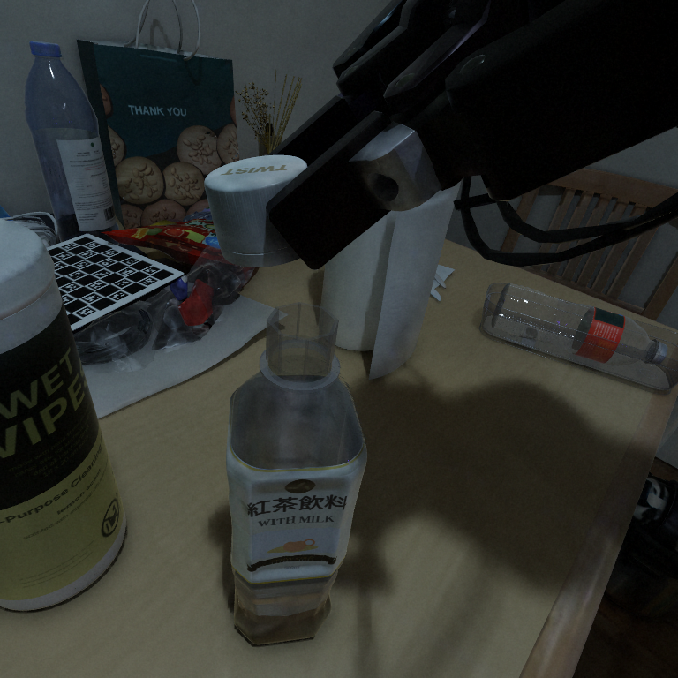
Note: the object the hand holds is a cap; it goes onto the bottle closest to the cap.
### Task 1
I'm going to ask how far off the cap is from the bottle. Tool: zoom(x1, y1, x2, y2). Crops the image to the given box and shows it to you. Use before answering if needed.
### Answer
zoom(130, 120, 400, 390)
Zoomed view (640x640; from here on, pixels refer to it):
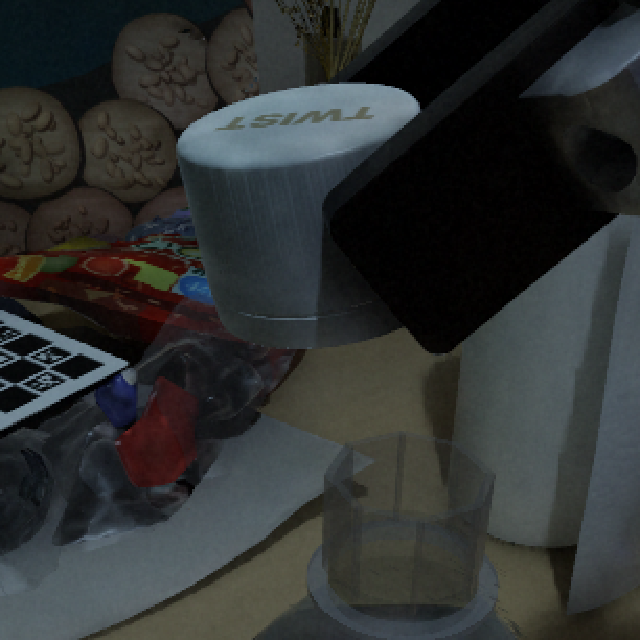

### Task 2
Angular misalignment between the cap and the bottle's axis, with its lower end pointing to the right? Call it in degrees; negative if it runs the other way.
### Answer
13

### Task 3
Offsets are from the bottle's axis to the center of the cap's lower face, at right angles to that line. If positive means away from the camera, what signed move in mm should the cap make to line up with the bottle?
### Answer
+6.5 mm

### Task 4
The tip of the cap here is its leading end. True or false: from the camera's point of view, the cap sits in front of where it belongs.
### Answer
True

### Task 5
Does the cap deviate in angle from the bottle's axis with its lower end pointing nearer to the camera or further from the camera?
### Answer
further

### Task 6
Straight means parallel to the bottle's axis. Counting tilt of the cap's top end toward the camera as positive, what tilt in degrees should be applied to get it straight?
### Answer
-3°
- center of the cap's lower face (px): (338, 288)
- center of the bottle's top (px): (411, 474)
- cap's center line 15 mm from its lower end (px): (312, 174)
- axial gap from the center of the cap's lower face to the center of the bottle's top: 32.3 mm
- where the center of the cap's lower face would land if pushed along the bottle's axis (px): (332, 493)
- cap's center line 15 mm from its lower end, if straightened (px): (341, 171)
